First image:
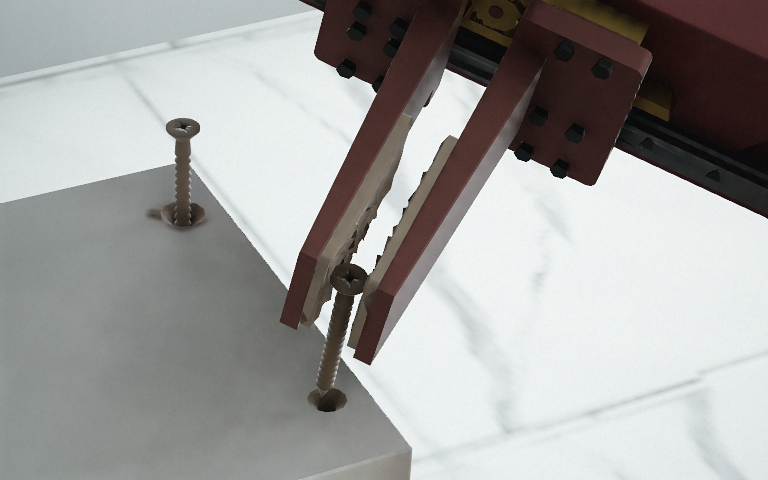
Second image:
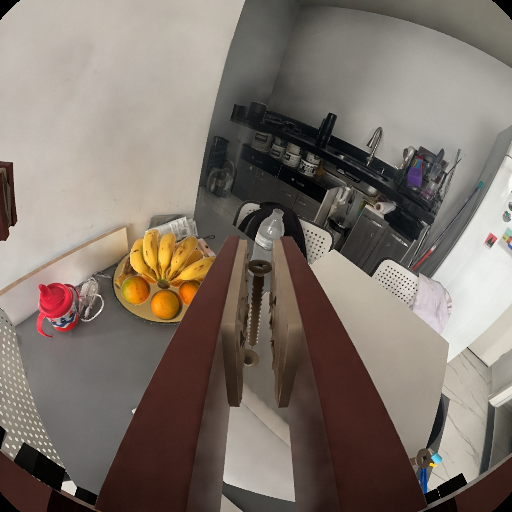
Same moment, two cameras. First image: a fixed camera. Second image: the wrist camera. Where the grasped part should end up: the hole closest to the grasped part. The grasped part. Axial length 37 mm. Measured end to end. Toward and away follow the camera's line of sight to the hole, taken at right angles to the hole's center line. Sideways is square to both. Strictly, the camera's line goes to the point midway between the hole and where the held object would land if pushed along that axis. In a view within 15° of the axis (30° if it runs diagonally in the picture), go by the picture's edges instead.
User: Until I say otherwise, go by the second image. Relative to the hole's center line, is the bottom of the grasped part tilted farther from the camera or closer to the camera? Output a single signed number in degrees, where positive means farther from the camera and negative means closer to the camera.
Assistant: -6
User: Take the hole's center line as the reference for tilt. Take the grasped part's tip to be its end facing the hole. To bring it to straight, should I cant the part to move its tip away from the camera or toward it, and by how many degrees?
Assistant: Tip away from the camera, 6°
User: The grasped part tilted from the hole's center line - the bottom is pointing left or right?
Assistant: right
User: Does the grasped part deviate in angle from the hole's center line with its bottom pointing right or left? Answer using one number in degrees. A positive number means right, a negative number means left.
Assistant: 14
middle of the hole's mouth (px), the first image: (327, 399)
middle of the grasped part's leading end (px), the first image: (321, 398)
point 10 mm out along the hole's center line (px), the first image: (329, 358)
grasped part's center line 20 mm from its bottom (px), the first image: (336, 334)
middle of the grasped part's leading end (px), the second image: (251, 350)
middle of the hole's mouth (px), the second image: (249, 358)
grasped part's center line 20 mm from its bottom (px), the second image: (255, 310)
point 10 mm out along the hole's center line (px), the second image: (256, 345)
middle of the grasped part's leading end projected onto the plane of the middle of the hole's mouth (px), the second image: (250, 352)
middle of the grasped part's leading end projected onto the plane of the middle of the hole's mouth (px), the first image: (320, 406)
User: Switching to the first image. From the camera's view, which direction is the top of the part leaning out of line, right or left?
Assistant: Right
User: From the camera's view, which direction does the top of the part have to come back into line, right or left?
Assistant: Left
